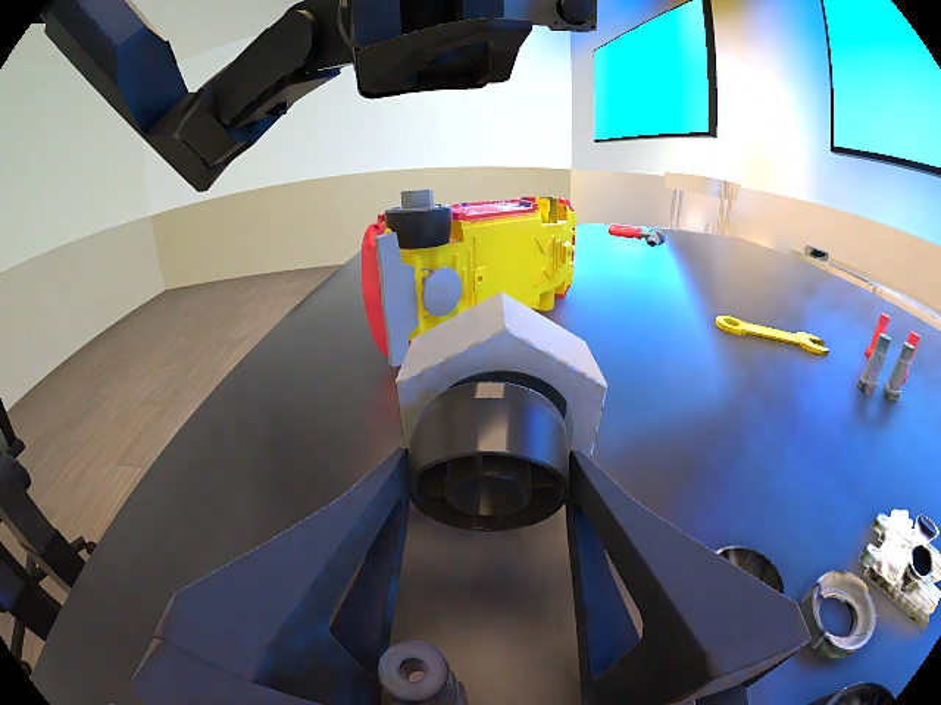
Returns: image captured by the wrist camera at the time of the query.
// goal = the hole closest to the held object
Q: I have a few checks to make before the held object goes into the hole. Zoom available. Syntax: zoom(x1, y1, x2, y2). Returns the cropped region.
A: zoom(330, 290, 660, 620)
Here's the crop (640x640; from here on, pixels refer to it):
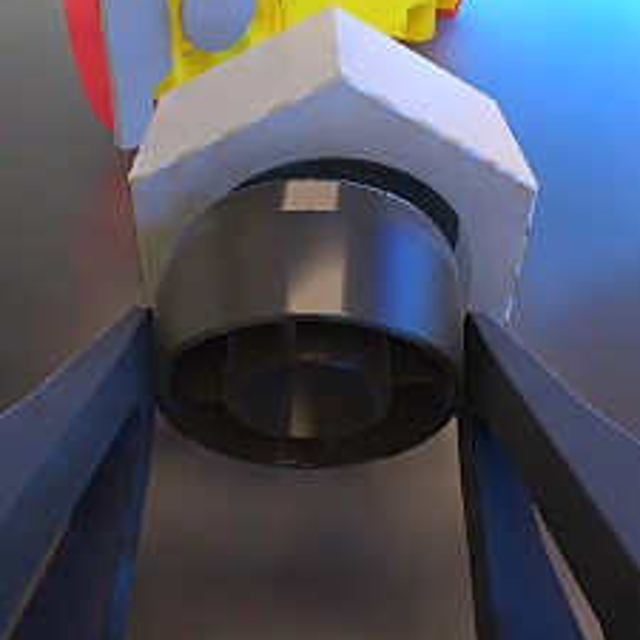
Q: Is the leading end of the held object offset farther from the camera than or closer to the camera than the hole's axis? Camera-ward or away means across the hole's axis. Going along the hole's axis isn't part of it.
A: closer
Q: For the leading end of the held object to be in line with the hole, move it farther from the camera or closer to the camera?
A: farther
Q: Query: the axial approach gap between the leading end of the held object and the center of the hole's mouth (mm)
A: 5.1
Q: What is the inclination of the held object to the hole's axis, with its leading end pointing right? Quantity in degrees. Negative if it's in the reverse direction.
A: 1
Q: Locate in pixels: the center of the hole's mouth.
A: (330, 281)
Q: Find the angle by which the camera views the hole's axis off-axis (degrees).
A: 40
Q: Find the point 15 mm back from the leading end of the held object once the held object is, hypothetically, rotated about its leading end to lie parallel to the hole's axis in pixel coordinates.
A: (309, 347)
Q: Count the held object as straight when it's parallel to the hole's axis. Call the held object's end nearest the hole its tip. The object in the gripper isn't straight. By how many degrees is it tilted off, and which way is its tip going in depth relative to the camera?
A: 11°, tip toward the camera
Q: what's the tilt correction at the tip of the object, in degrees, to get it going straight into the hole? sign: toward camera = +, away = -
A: -11°
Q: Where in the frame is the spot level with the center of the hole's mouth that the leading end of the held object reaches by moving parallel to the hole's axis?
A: (309, 262)
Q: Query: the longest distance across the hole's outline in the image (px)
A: 286
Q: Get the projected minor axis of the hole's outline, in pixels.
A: 220
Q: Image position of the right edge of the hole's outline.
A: (472, 275)
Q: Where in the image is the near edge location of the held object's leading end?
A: (304, 174)
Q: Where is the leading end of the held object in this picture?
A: (309, 282)
